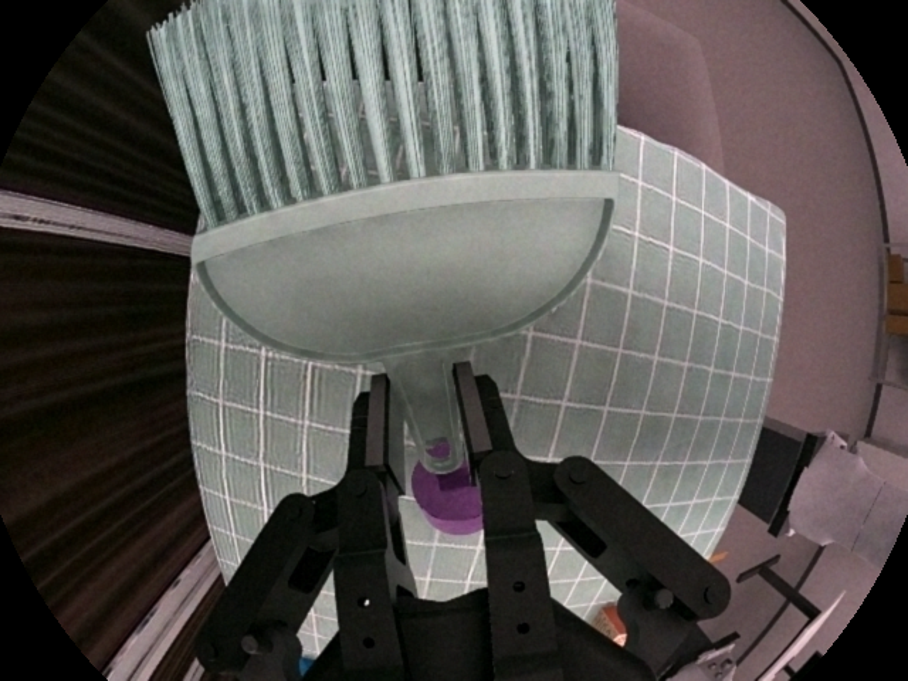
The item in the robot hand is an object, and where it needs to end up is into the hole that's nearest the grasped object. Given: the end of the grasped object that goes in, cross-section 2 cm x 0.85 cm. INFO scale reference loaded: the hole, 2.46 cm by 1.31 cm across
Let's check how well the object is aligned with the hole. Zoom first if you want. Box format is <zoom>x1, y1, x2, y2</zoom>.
<zoom>350, 380, 560, 590</zoom>
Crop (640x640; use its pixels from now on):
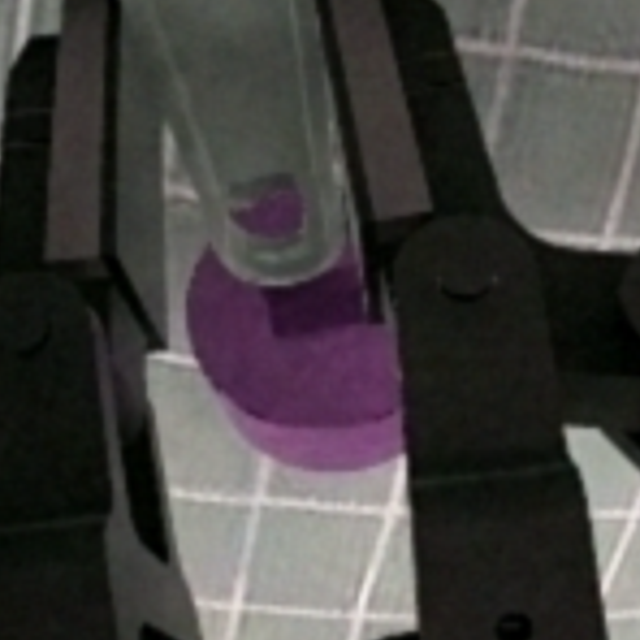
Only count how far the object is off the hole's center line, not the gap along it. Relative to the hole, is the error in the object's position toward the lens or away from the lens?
Toward the lens
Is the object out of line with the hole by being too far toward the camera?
Yes
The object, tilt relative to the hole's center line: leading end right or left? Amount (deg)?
0 degrees
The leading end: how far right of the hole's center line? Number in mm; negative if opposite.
-4.9
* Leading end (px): (287, 265)
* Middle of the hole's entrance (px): (324, 299)
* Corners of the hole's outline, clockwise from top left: (258, 281), (379, 259), (392, 317), (266, 339)
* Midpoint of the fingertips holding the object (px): (230, 59)
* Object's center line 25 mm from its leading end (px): (266, 183)
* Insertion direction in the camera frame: [0.10, 0.75, 0.65]
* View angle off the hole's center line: 26 degrees
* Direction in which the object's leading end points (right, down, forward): [0.10, 0.76, 0.64]
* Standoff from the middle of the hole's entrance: 34.6 mm
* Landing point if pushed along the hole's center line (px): (309, 346)
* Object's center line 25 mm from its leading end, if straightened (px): (265, 185)
